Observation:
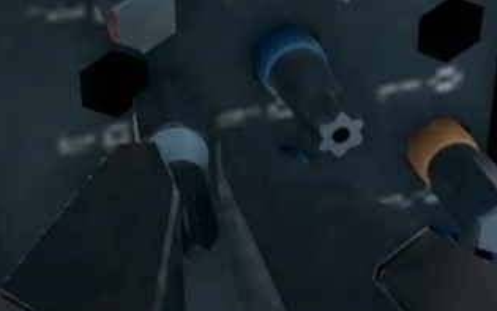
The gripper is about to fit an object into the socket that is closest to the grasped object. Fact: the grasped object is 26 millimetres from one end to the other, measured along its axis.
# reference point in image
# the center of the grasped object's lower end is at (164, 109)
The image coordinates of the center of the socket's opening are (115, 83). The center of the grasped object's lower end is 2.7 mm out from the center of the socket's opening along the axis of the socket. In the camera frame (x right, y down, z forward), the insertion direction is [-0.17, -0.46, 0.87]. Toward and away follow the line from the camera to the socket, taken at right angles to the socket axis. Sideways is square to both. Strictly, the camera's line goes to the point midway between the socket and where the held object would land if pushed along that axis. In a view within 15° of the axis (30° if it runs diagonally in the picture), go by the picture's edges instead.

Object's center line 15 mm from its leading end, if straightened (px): (208, 199)
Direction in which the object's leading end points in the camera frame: [0.00, -0.37, 0.93]
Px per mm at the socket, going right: 9.9

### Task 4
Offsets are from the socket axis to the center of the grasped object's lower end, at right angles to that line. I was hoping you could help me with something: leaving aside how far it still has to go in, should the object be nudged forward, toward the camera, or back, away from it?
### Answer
forward

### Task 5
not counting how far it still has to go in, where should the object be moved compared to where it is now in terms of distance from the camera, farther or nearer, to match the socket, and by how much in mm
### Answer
nearer, 3.4 mm
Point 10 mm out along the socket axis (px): (139, 138)

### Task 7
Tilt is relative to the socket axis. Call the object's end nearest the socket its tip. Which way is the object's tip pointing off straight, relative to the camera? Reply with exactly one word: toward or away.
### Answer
away

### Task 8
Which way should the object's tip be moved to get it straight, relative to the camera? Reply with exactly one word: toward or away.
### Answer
toward

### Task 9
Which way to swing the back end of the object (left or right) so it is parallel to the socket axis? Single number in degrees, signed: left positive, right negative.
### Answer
-7

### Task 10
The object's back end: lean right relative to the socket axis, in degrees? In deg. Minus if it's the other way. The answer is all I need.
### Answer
-7
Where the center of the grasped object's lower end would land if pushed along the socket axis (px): (157, 95)
